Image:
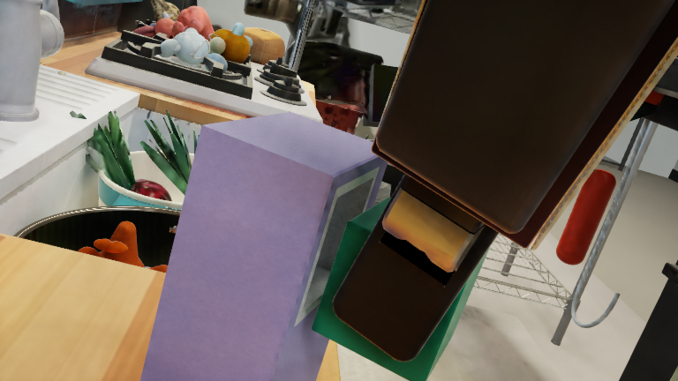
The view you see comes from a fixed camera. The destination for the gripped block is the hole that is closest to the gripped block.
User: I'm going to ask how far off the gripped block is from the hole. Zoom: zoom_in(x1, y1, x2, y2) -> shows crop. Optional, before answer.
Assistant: zoom_in(190, 61, 510, 381)
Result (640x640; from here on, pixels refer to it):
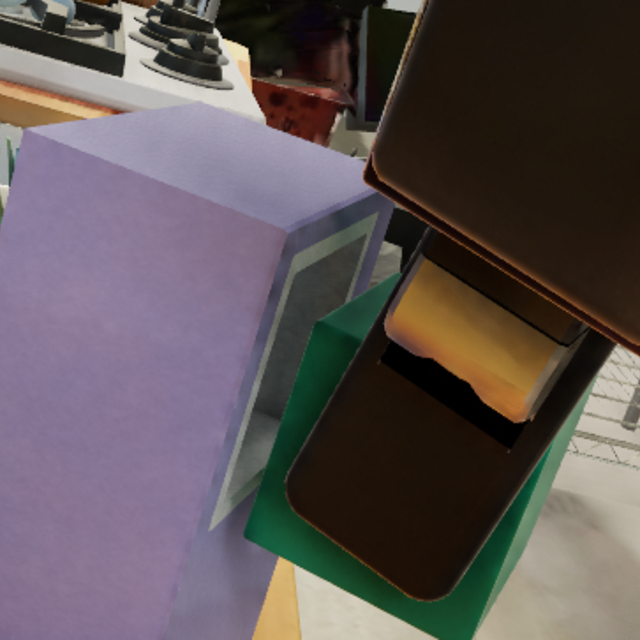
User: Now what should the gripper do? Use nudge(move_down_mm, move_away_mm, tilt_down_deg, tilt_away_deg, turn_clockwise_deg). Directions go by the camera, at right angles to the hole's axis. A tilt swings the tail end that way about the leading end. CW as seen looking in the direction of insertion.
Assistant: nudge(-3.1, -1.1, -3, 2, 2)
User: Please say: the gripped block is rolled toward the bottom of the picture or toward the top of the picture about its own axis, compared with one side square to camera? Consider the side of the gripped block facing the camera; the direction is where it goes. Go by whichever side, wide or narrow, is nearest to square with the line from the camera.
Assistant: down
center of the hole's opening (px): [299, 360]
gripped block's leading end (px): [322, 396]
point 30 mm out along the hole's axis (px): [525, 454]
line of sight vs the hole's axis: 77 deg
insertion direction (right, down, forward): [-0.90, -0.35, 0.25]
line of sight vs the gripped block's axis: 76 deg
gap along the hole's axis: 4.2 mm
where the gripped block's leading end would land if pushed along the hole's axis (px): [291, 384]
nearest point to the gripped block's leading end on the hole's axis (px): [330, 373]
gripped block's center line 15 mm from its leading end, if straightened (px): [433, 443]
